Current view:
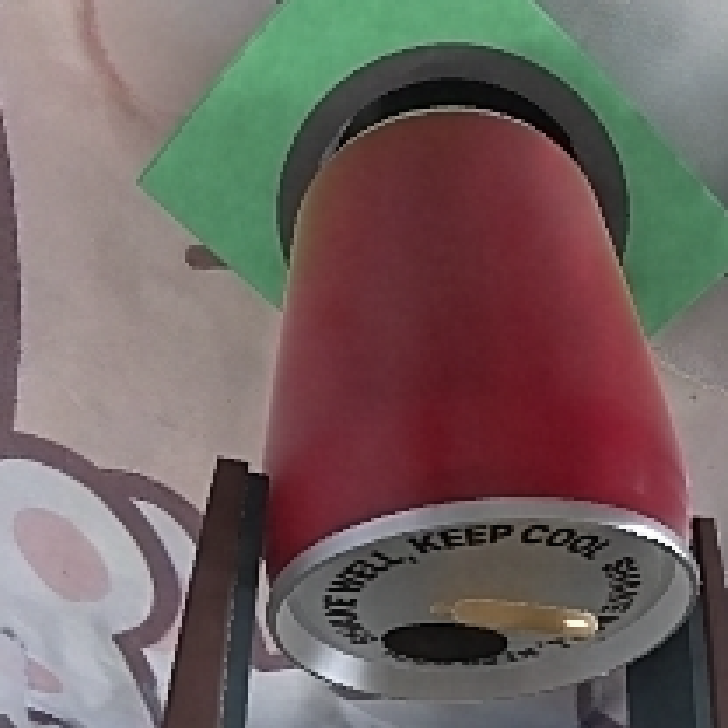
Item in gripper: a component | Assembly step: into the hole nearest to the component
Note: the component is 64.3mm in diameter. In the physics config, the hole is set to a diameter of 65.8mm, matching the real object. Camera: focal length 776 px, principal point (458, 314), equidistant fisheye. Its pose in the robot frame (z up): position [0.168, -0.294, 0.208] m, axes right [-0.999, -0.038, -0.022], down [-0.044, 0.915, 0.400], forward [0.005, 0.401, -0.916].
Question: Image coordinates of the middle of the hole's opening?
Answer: (452, 222)
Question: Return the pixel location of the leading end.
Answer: (447, 236)
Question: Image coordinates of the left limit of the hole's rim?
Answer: (309, 208)
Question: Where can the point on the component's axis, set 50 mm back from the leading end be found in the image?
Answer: (465, 416)
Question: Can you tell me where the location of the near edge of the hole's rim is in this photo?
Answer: (468, 78)
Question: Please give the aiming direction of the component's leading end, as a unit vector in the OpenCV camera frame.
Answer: [-0.07, -0.67, 0.74]
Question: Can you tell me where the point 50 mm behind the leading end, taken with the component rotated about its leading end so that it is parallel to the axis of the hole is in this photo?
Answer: (436, 336)
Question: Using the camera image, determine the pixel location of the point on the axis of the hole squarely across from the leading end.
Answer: (450, 237)
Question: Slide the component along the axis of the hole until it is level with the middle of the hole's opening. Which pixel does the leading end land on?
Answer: (449, 221)
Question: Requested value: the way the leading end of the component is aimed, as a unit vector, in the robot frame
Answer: [0.10, -0.32, -0.94]
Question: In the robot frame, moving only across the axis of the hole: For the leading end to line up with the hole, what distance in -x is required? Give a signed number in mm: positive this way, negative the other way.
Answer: 0.6
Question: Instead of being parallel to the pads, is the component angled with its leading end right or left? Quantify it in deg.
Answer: 0 degrees
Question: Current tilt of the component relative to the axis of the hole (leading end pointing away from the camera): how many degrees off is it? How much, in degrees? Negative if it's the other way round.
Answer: -18
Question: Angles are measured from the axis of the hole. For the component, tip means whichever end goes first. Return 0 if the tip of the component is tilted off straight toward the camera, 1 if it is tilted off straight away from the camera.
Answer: 0
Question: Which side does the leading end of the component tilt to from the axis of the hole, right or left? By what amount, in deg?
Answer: Left, 7 degrees
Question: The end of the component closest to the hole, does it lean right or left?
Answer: It leans left.
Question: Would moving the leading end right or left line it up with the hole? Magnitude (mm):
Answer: Right, 0.6 mm
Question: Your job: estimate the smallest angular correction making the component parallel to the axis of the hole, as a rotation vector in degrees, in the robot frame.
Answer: [18, 6, 0]
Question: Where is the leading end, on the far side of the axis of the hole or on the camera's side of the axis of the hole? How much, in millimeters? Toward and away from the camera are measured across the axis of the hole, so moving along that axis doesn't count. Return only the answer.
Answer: Camera's side, 0.2 mm
